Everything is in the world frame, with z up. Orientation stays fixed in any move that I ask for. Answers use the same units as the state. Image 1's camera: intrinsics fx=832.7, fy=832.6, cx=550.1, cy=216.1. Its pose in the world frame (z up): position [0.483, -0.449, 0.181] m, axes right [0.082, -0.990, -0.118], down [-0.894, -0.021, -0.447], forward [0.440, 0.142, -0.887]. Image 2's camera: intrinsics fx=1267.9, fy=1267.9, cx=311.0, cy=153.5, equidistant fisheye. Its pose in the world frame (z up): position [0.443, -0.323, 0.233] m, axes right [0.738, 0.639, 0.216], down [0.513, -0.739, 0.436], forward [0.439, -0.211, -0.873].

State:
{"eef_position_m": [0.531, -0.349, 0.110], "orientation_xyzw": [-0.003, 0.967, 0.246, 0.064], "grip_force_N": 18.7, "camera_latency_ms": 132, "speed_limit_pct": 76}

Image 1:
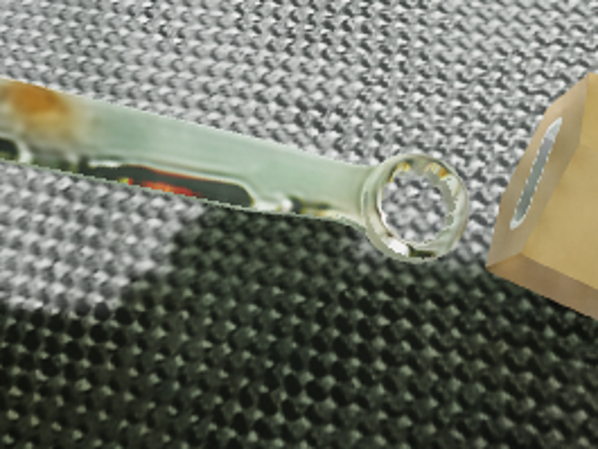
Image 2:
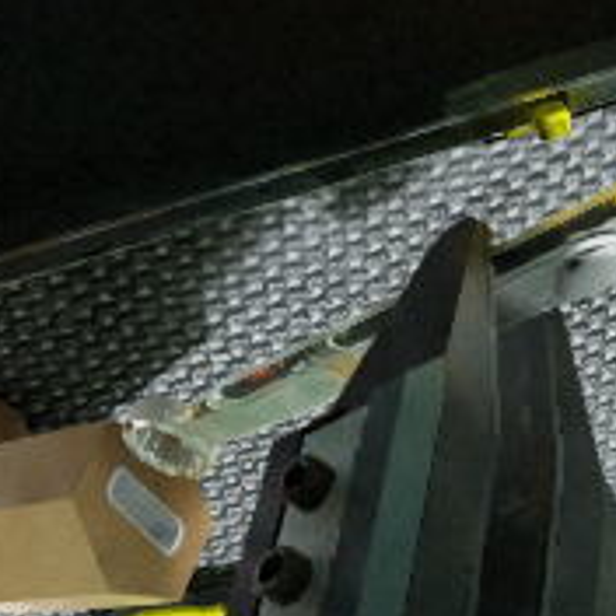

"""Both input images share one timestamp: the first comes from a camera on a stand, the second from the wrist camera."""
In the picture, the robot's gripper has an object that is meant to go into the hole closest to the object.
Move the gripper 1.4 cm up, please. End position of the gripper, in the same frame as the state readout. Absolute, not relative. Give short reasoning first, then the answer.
Now at [0.531, -0.349, 0.110]
Move by [0.000, 0.000, 0.014]
x: 0.531 + 0.000 = 0.531
y: -0.349 + 0.000 = -0.349
z: 0.110 + 0.014 = 0.124
Final answer: [0.531, -0.349, 0.124]

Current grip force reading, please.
18.7 N
